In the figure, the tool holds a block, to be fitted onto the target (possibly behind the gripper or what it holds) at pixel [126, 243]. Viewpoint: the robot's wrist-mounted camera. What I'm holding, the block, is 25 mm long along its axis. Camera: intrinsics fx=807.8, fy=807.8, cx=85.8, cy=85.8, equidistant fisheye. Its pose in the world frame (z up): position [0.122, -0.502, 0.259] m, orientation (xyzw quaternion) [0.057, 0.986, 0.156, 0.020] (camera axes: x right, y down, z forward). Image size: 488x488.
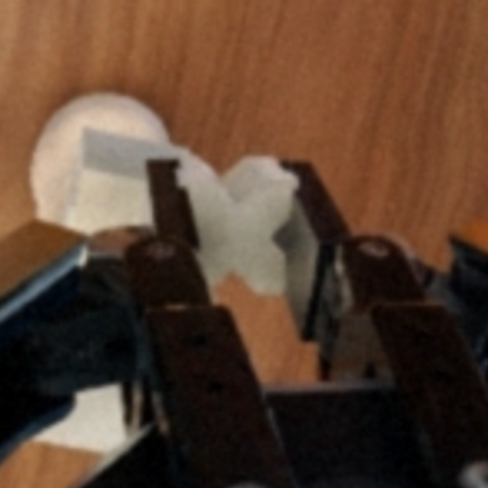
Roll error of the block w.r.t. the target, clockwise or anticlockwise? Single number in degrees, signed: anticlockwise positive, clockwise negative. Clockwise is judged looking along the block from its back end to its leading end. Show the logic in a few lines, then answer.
Across its leading end, its midline runs from (164,206) to (269,208)
Matched to the target, that would run from (165,196) to (267,218)
So it's rolled about 11° anticlockwise
Answer: 11
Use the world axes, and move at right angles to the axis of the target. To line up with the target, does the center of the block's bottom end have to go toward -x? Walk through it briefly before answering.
Move to the right ≈ -22.3 mm, along [-1.00, -0.06, 0.00]
Move away from the viewer ≈ 11.6 mm, along [-0.06, 1.00, 0.00]
x: -22.3 × -1.0 + 11.6 × -0.06 = 21.6 mm
Answer: No
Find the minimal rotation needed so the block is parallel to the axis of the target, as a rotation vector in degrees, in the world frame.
[-13, 2, 0]
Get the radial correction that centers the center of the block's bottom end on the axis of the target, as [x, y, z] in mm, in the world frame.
[21.6, 12.9, 0.0]
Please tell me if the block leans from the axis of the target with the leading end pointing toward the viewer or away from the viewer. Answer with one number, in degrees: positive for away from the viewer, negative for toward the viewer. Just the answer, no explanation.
13
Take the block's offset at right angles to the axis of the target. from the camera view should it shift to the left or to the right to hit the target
to the left
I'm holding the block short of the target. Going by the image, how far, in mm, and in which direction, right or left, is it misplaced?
22.3 mm, right
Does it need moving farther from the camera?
Yes.
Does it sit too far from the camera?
No.
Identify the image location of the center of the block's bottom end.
(217,207)
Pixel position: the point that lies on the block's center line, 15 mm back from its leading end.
(228,225)
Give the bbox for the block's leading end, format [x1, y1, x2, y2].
[161, 153, 273, 259]
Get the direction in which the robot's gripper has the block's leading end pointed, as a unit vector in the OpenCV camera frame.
[0.01, -0.09, 1.00]
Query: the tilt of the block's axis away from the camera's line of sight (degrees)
16°
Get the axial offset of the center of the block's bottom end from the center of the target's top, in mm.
11.1 mm
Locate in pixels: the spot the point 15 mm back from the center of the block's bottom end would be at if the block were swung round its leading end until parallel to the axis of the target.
(226,240)
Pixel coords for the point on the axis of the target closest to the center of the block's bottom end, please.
(127,267)
